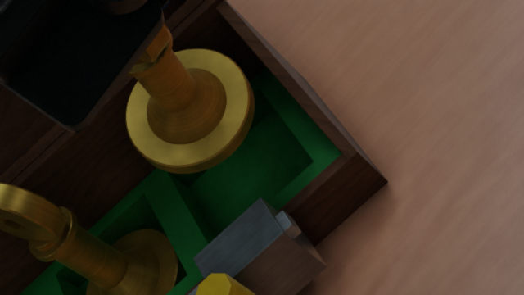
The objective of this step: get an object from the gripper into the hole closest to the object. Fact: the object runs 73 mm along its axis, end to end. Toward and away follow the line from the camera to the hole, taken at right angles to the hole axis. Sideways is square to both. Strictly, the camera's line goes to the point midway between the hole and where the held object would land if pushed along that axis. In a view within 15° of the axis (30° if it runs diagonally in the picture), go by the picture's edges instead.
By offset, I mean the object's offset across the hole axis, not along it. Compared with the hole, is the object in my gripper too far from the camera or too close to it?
It's too close to the camera.
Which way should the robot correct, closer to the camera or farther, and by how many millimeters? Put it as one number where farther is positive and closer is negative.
+1.1 mm
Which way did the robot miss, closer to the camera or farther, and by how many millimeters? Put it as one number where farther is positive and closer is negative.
-1.1 mm
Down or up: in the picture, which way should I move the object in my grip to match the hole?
down
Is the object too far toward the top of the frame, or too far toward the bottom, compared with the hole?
Too far toward the top
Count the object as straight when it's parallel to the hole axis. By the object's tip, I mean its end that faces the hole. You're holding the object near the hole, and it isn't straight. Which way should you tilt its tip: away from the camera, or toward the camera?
toward
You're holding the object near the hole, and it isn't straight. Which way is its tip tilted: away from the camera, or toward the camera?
away
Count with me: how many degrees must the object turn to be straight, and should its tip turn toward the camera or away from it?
19 degrees, toward the camera.
